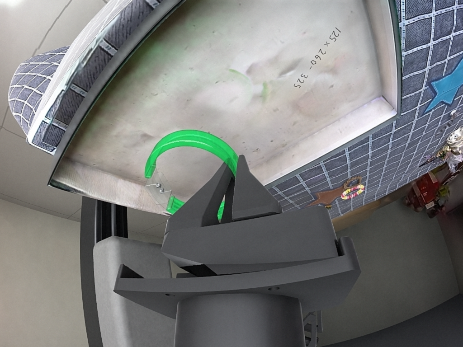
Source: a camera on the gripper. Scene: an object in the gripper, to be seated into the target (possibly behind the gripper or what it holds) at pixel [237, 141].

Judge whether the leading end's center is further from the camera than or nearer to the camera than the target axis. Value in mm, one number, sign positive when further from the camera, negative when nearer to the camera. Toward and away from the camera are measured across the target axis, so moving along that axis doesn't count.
7.1
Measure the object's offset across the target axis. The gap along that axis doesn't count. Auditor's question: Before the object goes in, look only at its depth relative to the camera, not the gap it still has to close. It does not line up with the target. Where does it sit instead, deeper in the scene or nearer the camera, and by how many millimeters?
Deeper in the scene, 7.1 mm
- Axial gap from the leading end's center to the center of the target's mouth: 17.5 mm
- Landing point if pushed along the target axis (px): (193, 155)
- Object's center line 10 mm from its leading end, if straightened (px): (198, 186)
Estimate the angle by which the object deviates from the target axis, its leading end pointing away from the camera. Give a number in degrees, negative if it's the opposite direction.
24
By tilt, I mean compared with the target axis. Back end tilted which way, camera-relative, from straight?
Toward the camera.
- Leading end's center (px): (196, 174)
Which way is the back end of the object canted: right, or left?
It's canted left.
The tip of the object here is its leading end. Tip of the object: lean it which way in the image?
Left
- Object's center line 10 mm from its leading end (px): (194, 183)
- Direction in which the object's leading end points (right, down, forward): [0.03, -0.62, 0.78]
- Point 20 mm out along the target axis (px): (243, 162)
